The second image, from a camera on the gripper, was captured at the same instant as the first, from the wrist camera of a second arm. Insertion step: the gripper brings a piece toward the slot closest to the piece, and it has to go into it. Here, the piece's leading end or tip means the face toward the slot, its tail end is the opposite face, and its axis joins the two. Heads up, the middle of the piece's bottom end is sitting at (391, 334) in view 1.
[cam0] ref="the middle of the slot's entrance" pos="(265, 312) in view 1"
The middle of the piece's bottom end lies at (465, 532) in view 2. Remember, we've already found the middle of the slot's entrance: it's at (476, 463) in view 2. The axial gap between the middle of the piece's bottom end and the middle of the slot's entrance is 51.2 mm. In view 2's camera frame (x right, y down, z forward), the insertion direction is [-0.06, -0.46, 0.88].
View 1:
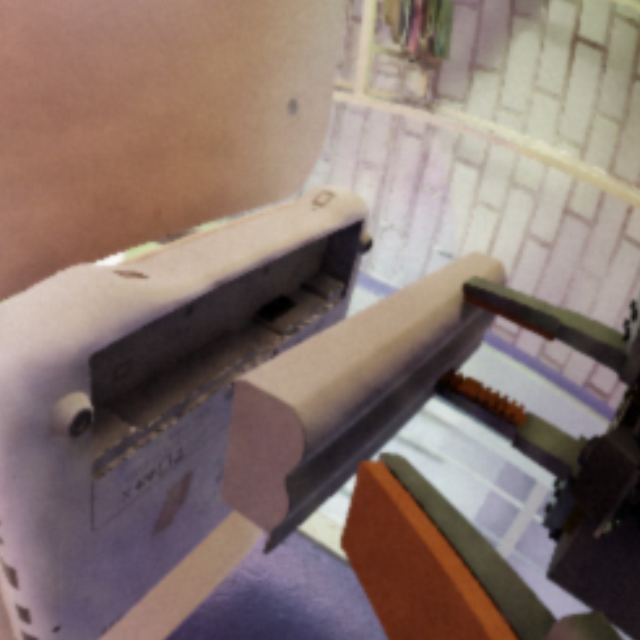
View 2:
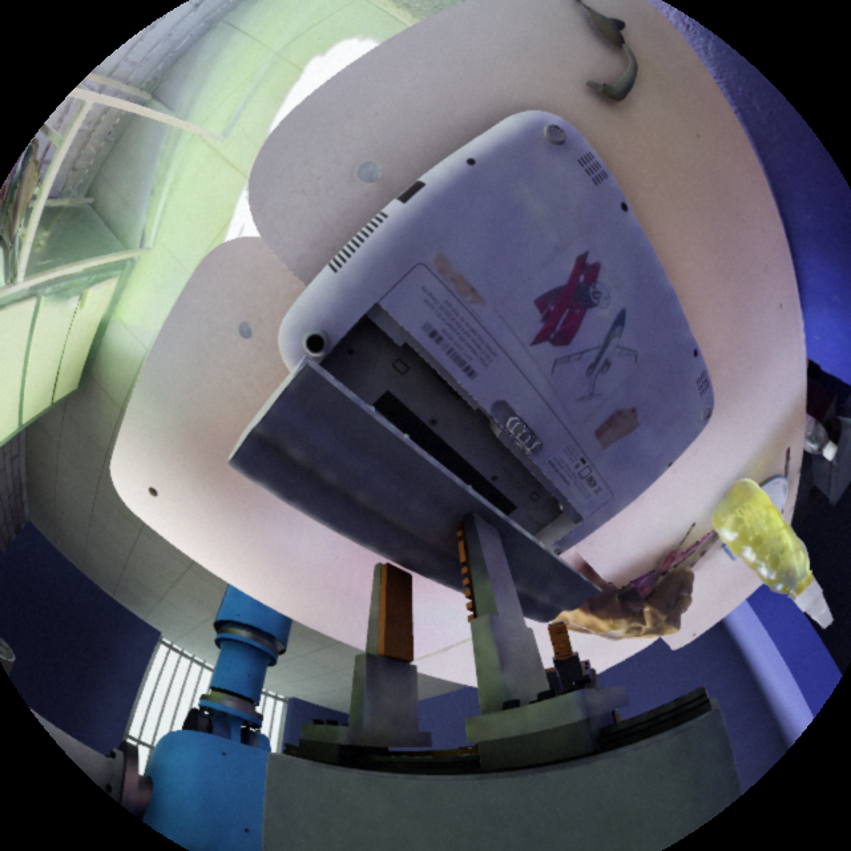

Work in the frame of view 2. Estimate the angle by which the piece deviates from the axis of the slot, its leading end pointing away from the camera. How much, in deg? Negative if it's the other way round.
-7.3
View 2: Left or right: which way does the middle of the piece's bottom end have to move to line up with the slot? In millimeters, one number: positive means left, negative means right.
-14
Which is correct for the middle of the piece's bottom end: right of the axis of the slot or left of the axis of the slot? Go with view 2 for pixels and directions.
left
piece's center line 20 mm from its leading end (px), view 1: (437, 356)
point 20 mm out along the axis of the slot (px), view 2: (483, 484)
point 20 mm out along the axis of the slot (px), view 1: (307, 332)
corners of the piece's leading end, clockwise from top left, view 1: (234, 376), (472, 250), (454, 318), (218, 499)
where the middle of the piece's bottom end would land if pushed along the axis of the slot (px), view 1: (278, 282)
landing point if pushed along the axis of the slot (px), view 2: (452, 468)
